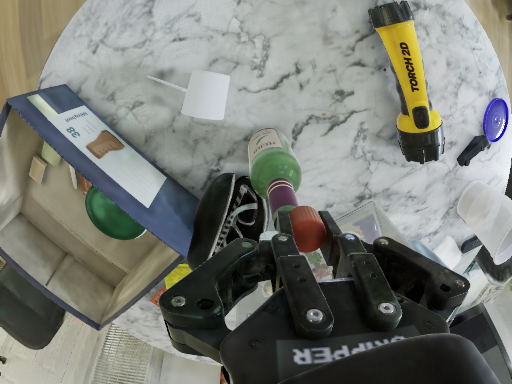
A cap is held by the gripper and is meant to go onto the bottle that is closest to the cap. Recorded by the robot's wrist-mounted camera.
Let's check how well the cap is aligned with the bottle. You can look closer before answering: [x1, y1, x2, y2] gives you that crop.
[250, 170, 360, 280]
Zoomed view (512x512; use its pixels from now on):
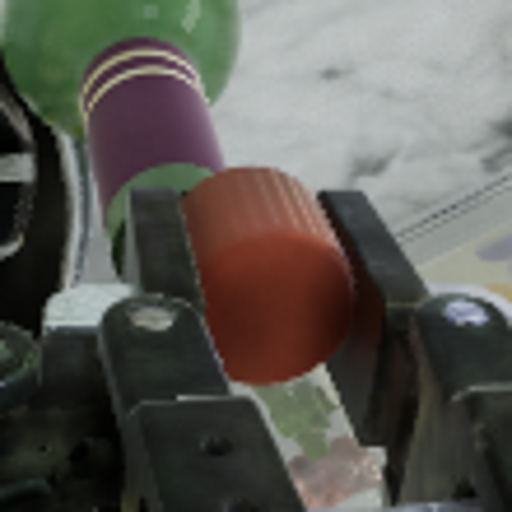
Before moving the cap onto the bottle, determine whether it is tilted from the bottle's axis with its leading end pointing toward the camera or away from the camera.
away
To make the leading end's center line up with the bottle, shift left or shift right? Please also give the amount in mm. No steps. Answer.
left, 9.6 mm
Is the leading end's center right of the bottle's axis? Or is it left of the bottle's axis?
right
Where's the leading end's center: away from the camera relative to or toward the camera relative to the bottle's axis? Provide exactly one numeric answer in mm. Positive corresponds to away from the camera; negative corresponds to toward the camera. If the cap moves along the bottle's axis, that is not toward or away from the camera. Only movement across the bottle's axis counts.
-0.5
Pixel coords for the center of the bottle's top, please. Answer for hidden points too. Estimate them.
(179, 248)
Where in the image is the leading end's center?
(244, 240)
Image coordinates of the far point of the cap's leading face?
(263, 307)
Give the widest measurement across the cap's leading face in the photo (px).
163 px
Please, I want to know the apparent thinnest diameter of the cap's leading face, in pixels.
143 px
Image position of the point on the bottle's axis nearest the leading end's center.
(182, 261)
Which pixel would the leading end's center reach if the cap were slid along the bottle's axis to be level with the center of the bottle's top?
(240, 227)
